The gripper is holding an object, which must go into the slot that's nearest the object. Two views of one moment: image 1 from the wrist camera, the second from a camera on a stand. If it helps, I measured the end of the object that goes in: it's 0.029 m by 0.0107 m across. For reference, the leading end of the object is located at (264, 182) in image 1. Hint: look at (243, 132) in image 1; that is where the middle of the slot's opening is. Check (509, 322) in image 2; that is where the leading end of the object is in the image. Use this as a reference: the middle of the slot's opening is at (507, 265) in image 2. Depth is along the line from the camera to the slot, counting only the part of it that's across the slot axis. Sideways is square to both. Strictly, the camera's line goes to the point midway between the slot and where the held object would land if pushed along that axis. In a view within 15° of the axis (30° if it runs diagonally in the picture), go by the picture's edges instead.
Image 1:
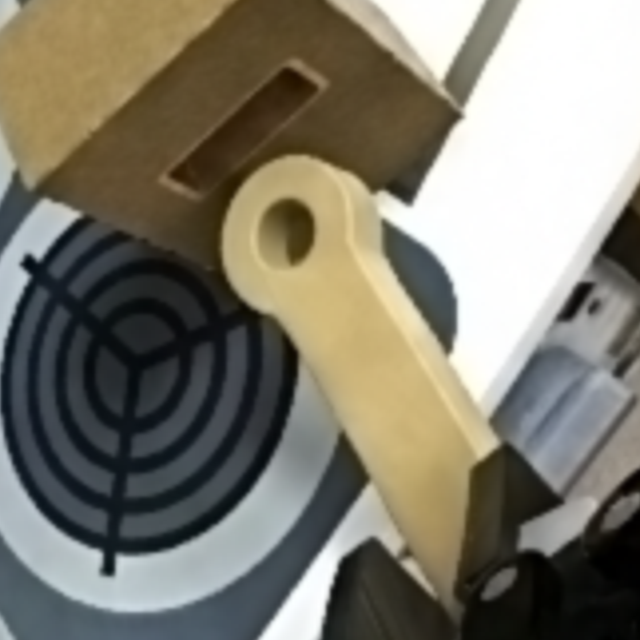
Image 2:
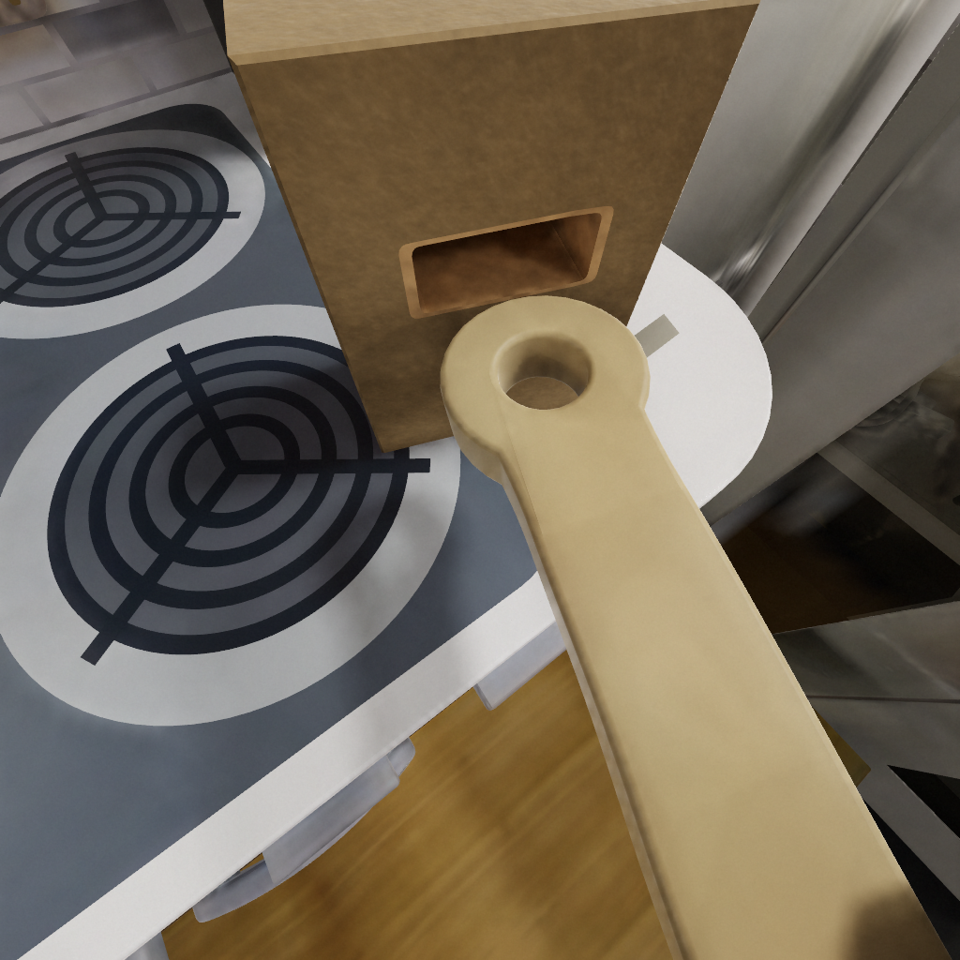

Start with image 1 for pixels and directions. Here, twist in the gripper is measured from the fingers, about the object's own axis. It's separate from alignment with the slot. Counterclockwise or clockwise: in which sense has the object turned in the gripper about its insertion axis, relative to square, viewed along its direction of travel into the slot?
Counterclockwise
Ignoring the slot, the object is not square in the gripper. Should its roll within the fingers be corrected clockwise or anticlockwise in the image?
Clockwise
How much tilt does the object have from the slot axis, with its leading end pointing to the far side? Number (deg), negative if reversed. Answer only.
+1.2
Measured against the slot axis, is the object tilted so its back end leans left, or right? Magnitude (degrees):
Left, 0.8 degrees
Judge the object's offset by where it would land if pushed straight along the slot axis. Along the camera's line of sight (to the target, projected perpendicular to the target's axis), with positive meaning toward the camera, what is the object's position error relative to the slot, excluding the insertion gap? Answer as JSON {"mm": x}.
{"mm": -3.5}
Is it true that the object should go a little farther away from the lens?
No
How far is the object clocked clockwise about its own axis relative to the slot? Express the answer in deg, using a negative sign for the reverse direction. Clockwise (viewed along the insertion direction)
-5.7
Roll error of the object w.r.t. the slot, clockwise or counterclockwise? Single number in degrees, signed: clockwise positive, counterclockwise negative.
-5.7
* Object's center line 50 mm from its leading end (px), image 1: (393, 396)
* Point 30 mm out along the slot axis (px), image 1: (318, 250)
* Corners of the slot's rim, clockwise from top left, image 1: (163, 175), (287, 63), (322, 89), (203, 195)
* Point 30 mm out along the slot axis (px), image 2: (574, 406)
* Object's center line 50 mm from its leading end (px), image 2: (644, 629)
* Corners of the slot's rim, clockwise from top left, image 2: (410, 245), (604, 210), (585, 281), (420, 314)
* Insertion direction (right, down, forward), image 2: [-0.28, -0.86, 0.42]
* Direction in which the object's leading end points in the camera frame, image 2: [-0.27, -0.85, 0.44]
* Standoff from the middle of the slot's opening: 0.96 cm
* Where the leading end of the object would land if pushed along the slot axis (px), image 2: (492, 283)
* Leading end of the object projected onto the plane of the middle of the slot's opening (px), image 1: (242, 145)
